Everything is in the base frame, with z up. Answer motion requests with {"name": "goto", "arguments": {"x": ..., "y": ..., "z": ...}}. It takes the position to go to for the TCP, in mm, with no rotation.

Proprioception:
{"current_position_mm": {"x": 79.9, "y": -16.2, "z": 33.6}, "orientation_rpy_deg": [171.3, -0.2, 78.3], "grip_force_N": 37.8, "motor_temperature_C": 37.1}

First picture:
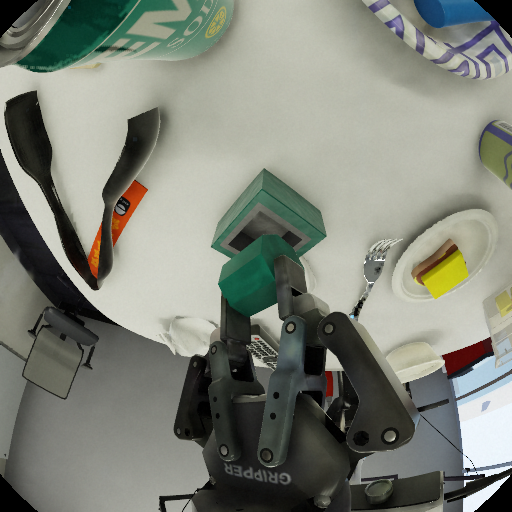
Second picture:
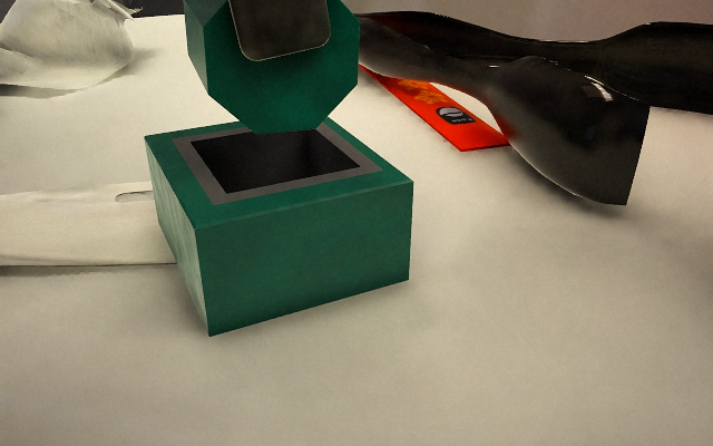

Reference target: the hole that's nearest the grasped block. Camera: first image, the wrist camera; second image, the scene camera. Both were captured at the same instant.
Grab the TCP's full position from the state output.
{"x": 79.9, "y": -16.2, "z": 33.6}
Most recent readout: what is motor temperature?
37.1 C
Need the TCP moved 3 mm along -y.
{"name": "goto", "arguments": {"x": 79.9, "y": -19.2, "z": 33.6}}
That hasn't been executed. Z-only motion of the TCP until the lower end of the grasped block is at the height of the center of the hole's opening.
{"name": "goto", "arguments": {"x": 79.9, "y": -16.2, "z": 19.1}}
